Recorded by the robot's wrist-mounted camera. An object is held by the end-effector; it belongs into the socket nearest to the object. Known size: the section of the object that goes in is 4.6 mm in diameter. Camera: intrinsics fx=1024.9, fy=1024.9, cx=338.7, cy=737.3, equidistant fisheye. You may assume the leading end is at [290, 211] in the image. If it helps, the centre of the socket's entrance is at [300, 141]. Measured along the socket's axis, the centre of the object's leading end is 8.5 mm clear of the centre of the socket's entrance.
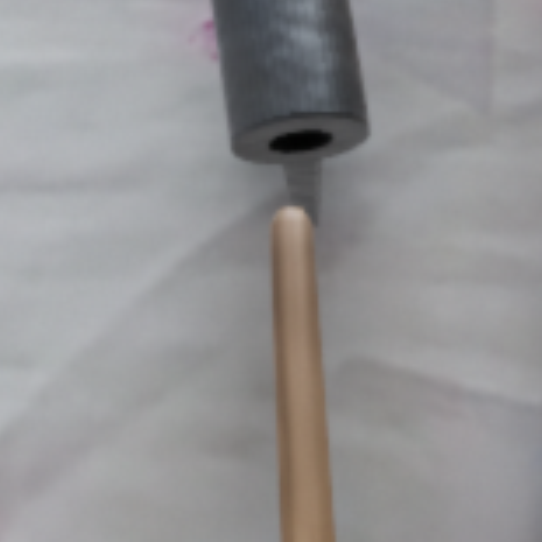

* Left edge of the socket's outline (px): [268, 146]
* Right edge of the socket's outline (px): [333, 137]
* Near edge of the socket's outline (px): [299, 131]
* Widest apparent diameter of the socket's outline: 65 px
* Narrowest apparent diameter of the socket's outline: 21 px
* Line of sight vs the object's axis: 74 degrees
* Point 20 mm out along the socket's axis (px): [328, 334]
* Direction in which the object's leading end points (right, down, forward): [-0.05, -0.97, -0.24]
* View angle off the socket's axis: 70 degrees
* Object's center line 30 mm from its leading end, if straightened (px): [333, 527]
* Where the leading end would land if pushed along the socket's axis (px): [278, 128]
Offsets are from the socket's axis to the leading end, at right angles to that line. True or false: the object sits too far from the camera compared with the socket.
False
